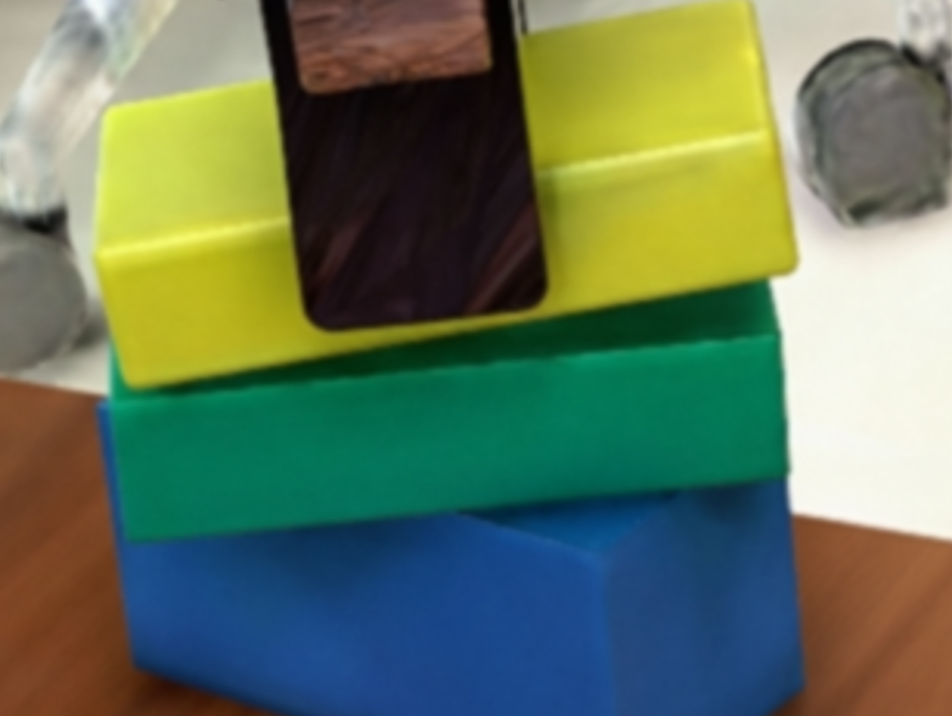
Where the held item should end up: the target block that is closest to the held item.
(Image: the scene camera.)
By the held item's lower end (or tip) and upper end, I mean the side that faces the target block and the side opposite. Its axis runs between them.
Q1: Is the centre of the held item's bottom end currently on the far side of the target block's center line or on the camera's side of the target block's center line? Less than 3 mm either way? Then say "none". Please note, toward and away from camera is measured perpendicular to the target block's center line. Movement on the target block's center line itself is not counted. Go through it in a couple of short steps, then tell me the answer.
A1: Lower end at (458, 262), target block at (437, 297)
Gap along the axis ≈ 5.6 mm
Pushed straight on, it lands at (464, 318)
Its miss has a component of 23.3 px towards the camera
Scale that way ≈ 5.0 px/mm
Offset = 23.3 / 5.0 = 4.7 mm
Answer: Camera's side
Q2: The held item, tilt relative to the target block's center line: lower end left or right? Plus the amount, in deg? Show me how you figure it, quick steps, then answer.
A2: Lower end at (458, 262)
10 mm back along its center line: (437, 164)
If it were straight, that would be at (447, 162)
The difference has a component of 10.4 px left
At about 11.25 px/mm, that's 10.4 / 11.25 = 0.9 mm
Its upper end leans asin(0.9 / 10) = 5° that way, so its lower end points right
Answer: Right, 5°
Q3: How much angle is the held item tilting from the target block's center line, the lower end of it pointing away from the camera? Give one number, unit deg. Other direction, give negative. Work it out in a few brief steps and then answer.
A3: If it were straight, the held item would be seen about 63° from end-on
It's seen about 63° from end-on
Its upper end leans 63 - 63 = 0°
Answer: 0
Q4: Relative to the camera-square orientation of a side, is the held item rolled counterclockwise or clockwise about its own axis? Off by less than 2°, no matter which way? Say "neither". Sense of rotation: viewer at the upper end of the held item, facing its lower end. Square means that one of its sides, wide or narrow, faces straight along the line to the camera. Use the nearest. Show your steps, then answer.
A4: Across its lower end, its midline runs from (130, 320) to (790, 204)
Square to the camera, that would run from (130, 331) to (787, 193)
So it's rolled about 4° clockwise
Answer: Clockwise
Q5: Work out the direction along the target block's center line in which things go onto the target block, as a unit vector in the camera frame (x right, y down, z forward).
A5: [0.11, 0.90, 0.43]
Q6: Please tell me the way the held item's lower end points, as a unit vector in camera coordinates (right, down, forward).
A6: [0.21, 0.88, 0.43]
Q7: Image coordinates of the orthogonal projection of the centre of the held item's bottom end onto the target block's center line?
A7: (431, 242)
